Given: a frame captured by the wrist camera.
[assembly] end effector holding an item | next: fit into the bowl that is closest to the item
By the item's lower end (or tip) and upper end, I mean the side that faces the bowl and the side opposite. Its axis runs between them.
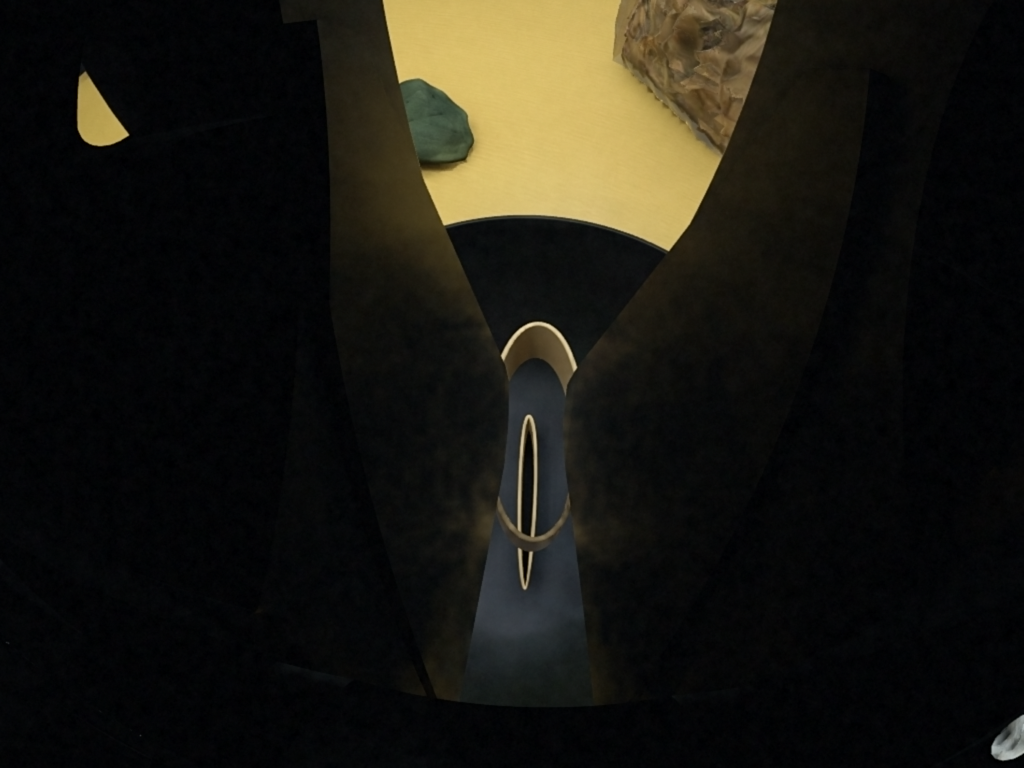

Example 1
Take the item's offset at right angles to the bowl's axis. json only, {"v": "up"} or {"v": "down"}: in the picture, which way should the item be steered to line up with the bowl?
{"v": "down"}
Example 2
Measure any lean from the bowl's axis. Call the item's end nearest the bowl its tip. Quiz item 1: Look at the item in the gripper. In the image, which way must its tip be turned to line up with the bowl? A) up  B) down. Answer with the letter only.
A
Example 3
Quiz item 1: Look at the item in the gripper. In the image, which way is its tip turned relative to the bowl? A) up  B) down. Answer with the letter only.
B
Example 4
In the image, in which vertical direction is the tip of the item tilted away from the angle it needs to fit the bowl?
Down
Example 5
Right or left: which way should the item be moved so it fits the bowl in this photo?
left
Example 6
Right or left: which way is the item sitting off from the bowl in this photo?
right
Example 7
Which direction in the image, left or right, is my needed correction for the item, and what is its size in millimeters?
Left, 1 mm
